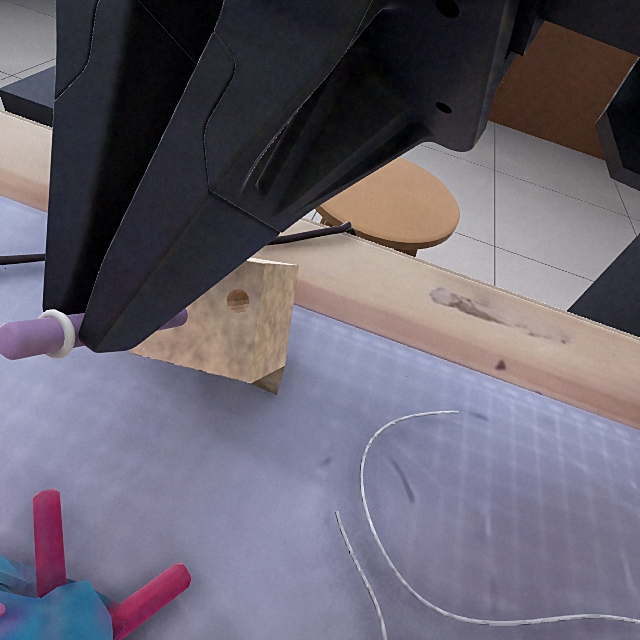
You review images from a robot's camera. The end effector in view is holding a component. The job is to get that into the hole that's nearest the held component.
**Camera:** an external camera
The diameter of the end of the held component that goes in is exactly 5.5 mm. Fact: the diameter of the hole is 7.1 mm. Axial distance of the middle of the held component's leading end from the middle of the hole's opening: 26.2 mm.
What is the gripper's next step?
Shift the component 1.3 mm up in the image and 1.2 mm toward the camera. Then guide it straight in.
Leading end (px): (179, 313)
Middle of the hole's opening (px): (237, 301)
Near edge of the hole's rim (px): (249, 300)
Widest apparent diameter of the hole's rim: 25 px
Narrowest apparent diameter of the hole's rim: 22 px
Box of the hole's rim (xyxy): [226, 289, 249, 313]
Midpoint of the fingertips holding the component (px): (95, 337)
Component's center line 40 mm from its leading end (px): (4, 342)
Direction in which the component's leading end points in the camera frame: [0.33, -0.12, 0.94]
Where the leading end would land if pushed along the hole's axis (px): (234, 306)
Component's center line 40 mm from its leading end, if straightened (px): (10, 337)
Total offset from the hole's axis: 1.7 mm
